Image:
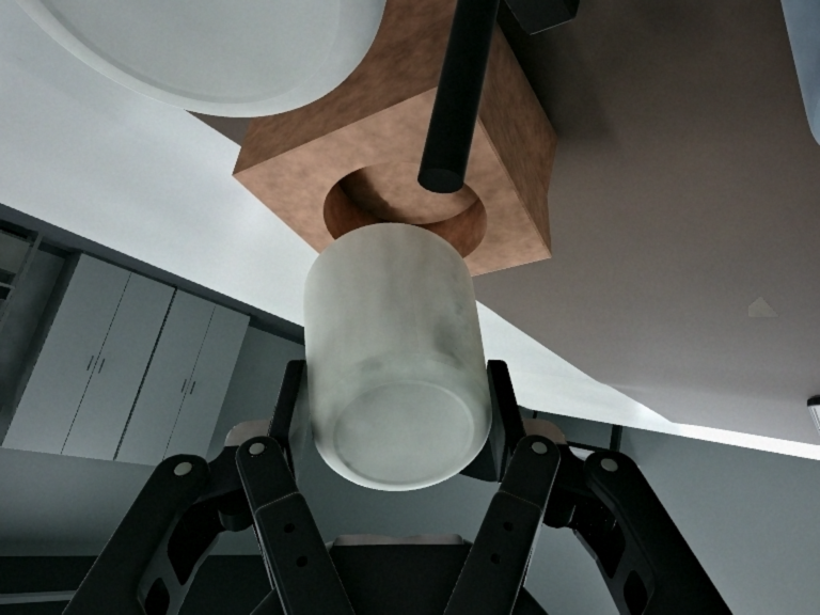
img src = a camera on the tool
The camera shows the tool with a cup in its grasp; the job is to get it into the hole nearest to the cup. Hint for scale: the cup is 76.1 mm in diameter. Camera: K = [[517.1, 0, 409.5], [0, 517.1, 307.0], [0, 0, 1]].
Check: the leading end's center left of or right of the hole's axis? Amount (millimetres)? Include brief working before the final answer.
Leading end at (389, 302), hole at (404, 223)
Gap along the axis ≈ 44.2 mm
Pushed straight in, it lands at (397, 225)
Its miss has a component of 6.7 px left
Scale that way ≈ 2.04 px/mm
Offset = 6.7 / 2.04 = 3.3 mm
Answer: Left, 3.3 mm
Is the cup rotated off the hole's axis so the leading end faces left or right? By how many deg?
Left, 7 deg
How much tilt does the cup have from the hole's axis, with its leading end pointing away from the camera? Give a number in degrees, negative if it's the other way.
29
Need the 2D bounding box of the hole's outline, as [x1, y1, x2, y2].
[323, 162, 486, 270]
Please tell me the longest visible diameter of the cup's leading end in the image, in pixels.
170 px
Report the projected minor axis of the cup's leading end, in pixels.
146 px
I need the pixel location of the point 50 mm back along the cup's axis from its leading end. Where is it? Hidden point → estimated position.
(397, 371)
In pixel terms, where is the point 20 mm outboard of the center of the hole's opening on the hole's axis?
(401, 256)
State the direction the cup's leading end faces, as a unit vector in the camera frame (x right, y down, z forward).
[-0.09, -0.51, 0.85]
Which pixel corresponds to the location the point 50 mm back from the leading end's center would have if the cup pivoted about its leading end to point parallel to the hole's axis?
(377, 409)
